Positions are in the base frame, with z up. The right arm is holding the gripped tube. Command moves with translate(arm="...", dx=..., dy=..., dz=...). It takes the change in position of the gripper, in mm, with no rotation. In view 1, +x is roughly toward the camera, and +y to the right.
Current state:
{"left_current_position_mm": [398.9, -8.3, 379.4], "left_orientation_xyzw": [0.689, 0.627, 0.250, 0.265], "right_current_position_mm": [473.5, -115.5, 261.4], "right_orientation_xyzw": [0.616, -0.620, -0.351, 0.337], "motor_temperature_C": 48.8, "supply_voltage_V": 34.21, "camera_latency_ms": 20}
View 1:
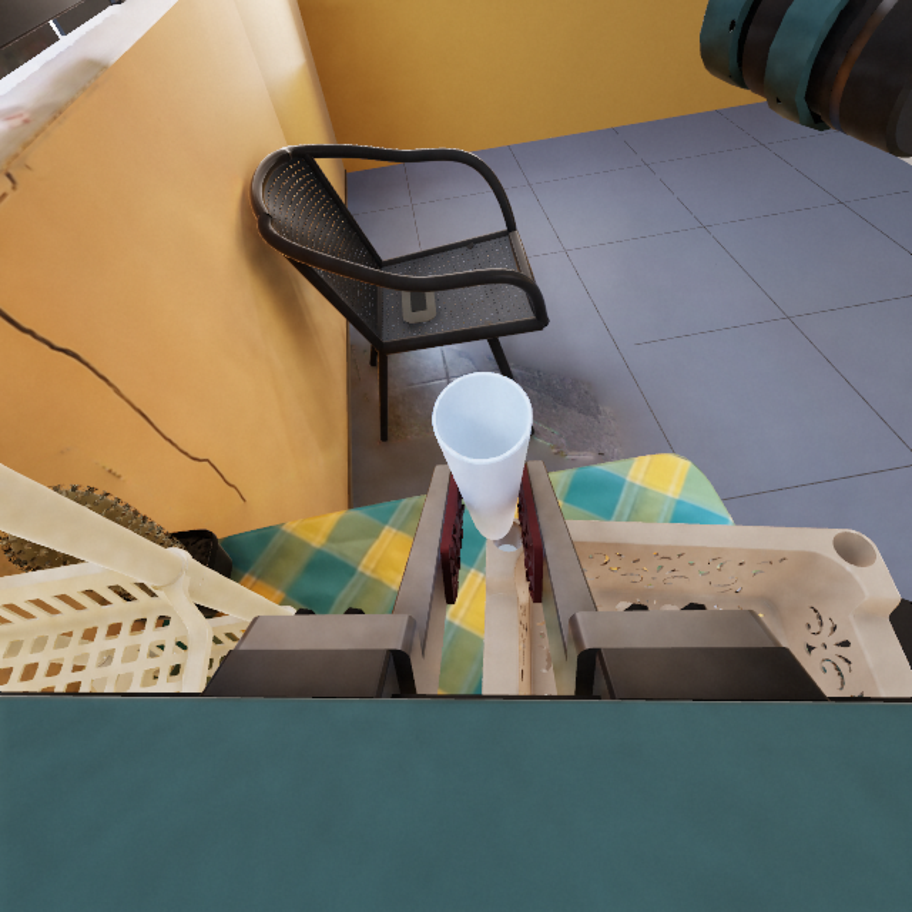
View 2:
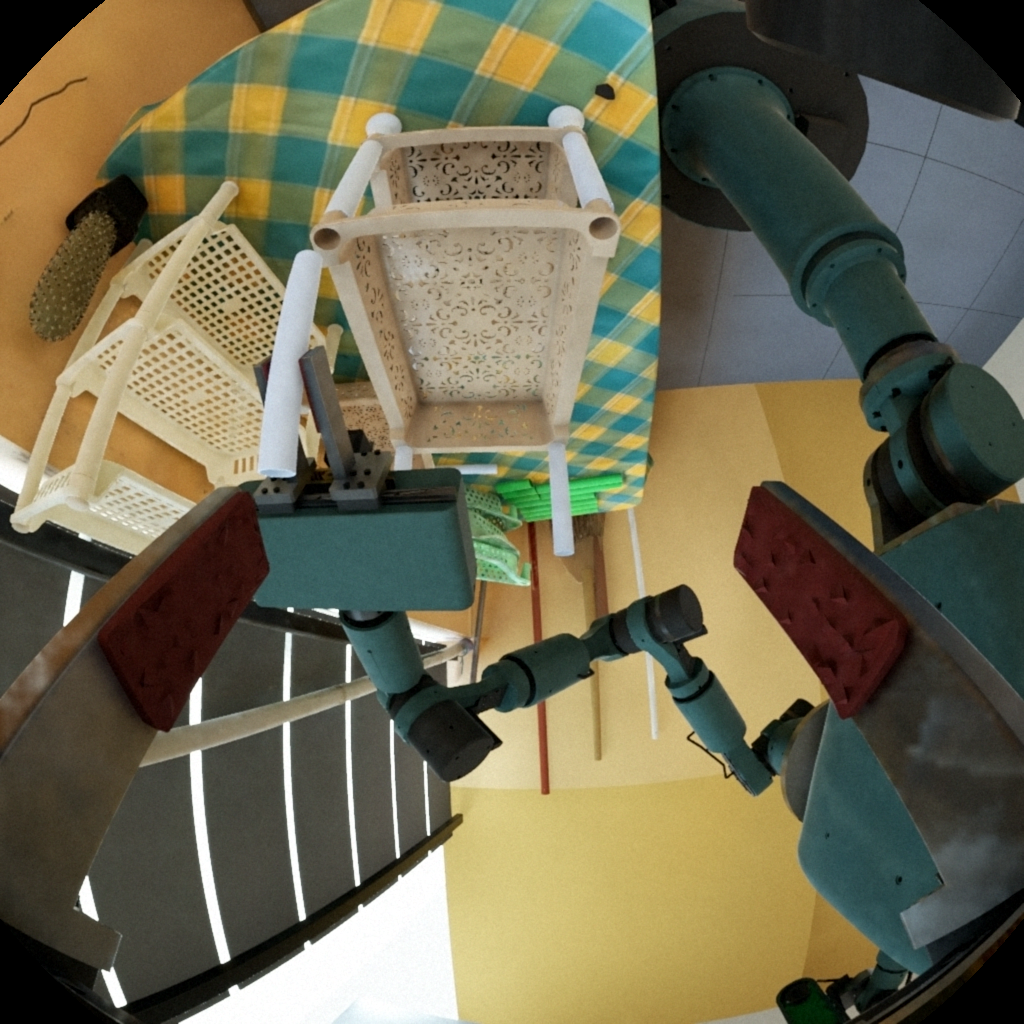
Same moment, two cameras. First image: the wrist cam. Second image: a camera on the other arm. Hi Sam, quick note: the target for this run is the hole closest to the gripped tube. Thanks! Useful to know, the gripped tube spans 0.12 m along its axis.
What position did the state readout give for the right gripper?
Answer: [473.5, -115.5, 261.4]
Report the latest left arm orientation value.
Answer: [0.689, 0.627, 0.250, 0.265]
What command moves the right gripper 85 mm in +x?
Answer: translate(arm="right", dx=85.0, dy=0.0, dz=0.0)
